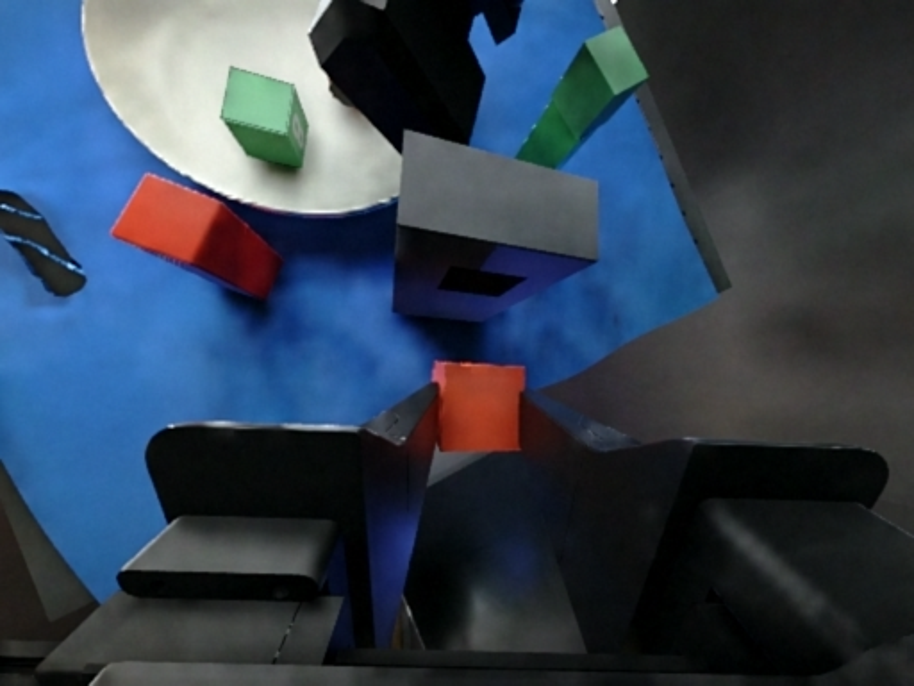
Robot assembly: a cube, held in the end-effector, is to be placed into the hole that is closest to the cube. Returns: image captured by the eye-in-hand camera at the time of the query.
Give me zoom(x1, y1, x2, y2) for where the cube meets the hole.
zoom(310, 180, 600, 470)
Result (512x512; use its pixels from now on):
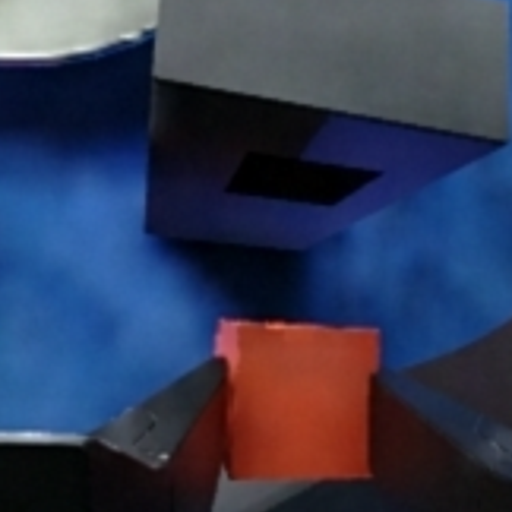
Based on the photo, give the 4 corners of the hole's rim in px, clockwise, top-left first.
(247, 151), (385, 172), (333, 206), (223, 192)
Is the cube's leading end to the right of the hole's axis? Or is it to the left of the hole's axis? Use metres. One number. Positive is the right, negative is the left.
0.0002
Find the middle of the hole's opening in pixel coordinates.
(297, 183)
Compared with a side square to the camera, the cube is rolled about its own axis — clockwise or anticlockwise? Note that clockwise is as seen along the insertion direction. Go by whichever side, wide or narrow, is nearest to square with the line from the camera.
Clockwise
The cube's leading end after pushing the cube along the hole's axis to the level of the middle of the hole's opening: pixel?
(297, 183)
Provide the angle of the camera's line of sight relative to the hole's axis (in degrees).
71°
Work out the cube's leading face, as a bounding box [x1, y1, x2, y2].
[218, 319, 380, 330]
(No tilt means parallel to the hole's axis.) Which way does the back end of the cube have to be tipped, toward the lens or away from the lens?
Toward the lens
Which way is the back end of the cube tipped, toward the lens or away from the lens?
Away from the lens
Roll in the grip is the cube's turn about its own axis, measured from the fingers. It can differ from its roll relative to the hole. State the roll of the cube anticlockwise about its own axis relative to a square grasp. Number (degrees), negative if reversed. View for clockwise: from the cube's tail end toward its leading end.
-12
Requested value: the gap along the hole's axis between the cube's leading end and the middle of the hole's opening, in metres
0.0336 m
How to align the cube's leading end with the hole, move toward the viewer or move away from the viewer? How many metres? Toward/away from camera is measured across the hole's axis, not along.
Unclear from this view: somewhere between 0.0020 m toward and 0.0080 m away. A closer look or another angle would help.
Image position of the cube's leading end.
(291, 324)
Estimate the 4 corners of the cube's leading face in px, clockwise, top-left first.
(218, 319), (330, 325), (380, 330), (238, 323)
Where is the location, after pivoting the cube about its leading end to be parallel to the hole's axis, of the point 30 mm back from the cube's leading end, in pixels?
(286, 459)
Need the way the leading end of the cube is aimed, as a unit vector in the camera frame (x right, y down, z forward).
[0.06, -1.00, 0.06]
